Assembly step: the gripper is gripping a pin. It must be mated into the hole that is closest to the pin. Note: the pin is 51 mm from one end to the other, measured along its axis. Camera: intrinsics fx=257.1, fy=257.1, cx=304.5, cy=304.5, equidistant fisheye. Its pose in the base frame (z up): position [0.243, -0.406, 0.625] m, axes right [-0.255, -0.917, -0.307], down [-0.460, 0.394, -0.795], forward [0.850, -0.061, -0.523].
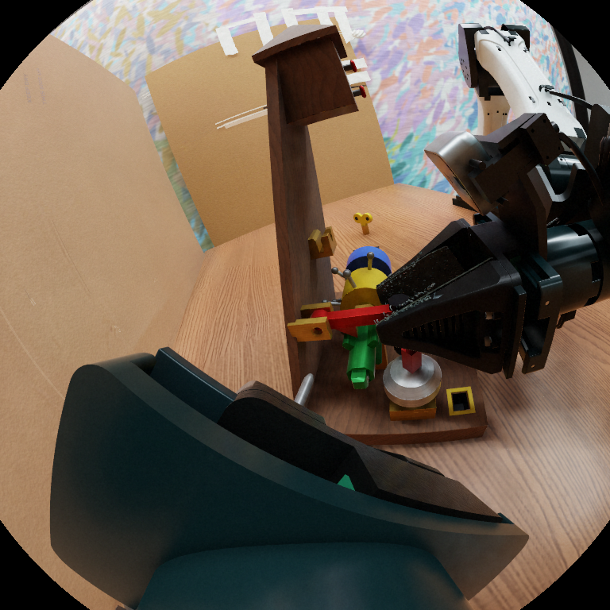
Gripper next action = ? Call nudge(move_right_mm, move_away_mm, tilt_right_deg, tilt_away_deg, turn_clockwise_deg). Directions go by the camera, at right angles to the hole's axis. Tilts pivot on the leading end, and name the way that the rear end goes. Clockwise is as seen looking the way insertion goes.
nudge(-3.4, -3.3, 6, 0, 0)
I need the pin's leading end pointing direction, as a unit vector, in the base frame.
[0.82, -0.57, -0.04]
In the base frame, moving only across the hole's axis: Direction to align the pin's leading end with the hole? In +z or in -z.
+z
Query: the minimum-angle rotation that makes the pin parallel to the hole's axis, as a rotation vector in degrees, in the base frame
[-1, -2, 5]
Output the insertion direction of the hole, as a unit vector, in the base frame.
[0.87, -0.49, 0.00]
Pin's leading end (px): x=310, y=374
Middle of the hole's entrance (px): x=317, y=332
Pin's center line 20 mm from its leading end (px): x=299, y=401
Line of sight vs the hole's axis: 44 degrees
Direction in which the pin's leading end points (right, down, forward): [0.33, -0.57, 0.75]
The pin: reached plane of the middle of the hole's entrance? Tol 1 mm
No
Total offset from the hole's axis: 4.7 mm
